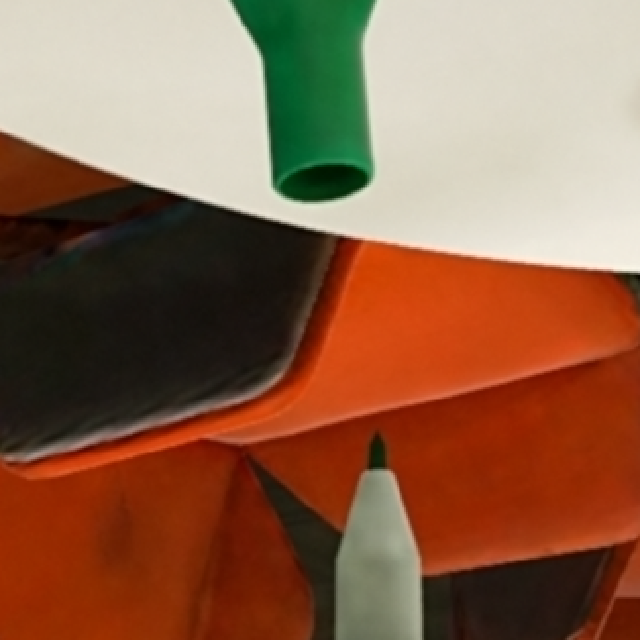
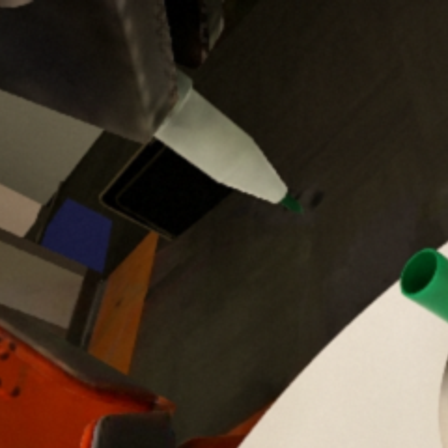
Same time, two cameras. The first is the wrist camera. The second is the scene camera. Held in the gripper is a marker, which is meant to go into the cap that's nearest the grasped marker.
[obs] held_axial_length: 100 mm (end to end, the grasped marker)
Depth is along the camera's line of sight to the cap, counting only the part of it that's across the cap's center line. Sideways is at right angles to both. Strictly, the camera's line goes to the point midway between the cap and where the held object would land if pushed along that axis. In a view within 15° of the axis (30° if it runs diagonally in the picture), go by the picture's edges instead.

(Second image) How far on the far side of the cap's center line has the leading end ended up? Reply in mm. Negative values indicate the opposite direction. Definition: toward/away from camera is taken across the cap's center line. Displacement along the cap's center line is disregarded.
-2.0
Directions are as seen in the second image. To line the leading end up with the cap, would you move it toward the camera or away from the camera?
Away
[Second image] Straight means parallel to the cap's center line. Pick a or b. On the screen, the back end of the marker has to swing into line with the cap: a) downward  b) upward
a
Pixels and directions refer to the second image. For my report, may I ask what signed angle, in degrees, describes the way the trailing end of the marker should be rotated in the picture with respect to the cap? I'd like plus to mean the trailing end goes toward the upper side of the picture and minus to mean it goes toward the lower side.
-4.2°
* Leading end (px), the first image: (377, 426)
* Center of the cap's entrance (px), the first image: (323, 183)
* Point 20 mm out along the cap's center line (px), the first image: (338, 363)
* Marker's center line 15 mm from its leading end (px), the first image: (378, 569)
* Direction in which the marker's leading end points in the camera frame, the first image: [0.03, -0.98, 0.21]
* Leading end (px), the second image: (304, 214)
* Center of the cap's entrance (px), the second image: (419, 272)
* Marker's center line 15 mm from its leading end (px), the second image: (228, 155)
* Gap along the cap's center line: 27.0 mm
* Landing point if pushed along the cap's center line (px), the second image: (416, 287)
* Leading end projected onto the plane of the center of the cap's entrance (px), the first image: (355, 180)
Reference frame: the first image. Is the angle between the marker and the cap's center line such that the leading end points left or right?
Right
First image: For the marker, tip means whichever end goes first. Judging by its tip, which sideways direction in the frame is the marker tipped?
Right
